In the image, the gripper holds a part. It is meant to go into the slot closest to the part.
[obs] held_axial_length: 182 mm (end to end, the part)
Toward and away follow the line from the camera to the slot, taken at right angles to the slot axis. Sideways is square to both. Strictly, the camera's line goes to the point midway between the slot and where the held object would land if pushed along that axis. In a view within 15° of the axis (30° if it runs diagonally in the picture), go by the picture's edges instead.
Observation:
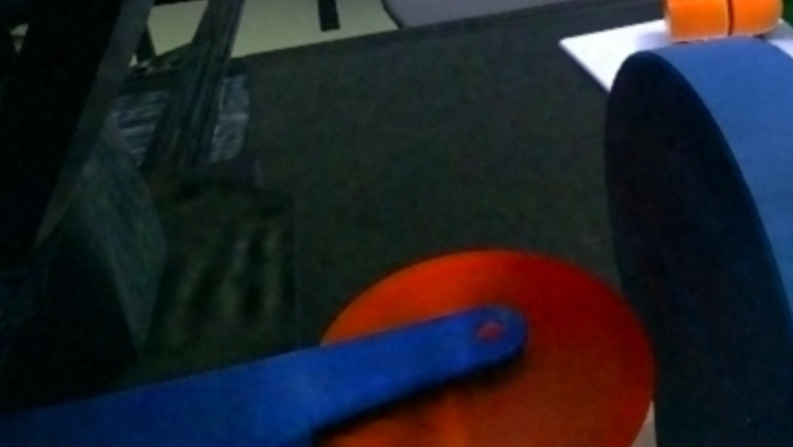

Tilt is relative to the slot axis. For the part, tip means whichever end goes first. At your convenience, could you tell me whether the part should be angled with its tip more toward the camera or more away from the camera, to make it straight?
Toward
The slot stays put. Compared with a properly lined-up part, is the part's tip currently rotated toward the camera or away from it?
The tip is rotated 5° away from the camera.
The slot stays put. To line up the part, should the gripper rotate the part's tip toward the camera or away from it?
Rotate the tip 5° toward the camera.
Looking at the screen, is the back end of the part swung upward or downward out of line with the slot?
upward
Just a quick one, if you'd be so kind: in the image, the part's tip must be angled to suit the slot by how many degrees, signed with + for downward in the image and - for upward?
-5°
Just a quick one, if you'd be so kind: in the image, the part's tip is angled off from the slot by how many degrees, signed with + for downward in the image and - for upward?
+5°
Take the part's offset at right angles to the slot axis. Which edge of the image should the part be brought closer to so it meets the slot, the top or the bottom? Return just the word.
top
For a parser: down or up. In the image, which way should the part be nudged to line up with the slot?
up
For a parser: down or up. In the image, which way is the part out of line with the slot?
down
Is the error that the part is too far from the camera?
Yes
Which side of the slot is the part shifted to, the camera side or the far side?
The far side, 17.4 mm.
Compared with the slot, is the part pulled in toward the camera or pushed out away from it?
Pushed out
